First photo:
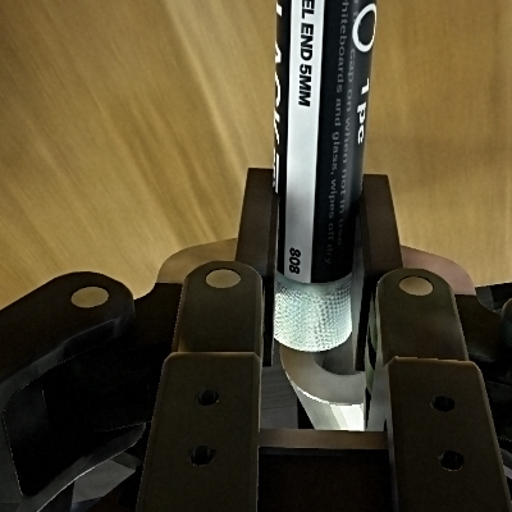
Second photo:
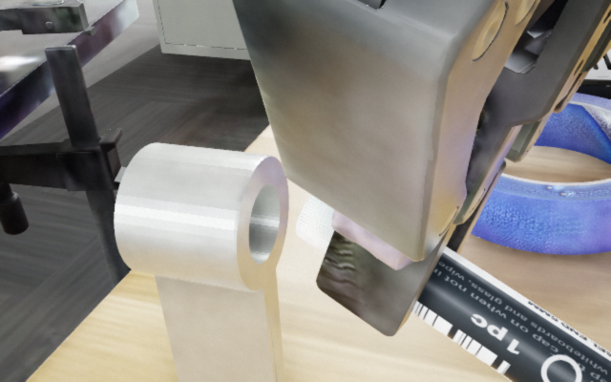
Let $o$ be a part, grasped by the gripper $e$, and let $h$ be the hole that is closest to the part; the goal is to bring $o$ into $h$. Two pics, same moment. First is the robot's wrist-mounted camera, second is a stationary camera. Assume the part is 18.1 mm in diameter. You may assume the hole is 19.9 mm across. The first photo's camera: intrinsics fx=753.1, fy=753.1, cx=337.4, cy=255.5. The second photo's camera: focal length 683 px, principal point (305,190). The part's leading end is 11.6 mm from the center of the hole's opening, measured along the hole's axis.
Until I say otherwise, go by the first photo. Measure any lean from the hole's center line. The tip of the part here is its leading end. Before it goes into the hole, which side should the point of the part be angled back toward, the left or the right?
It should be angled back toward the right.
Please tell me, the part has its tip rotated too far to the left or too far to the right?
Too far to the left.
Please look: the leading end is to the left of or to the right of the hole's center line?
left
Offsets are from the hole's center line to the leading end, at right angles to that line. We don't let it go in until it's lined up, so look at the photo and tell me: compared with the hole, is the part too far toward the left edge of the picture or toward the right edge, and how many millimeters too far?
Toward the left edge, 7.4 mm
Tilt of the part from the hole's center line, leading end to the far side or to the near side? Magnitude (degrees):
16 degrees to the near side
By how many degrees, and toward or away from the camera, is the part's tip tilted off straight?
16 degrees, toward the camera.
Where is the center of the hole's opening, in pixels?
(350,337)
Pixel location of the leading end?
(310,325)
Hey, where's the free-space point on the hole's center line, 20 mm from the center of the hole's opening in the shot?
(332,288)
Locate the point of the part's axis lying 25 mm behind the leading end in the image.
(315,226)
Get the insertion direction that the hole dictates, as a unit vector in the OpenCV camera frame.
[0.20, 0.60, 0.78]
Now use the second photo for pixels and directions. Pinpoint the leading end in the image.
(317,204)
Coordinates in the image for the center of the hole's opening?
(265,223)
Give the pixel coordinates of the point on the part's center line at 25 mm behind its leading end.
(401,261)
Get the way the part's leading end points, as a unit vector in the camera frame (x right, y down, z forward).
[-0.79, -0.52, 0.32]
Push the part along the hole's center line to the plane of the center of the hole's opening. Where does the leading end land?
(274,199)
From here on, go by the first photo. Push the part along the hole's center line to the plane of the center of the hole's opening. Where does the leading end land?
(321,352)
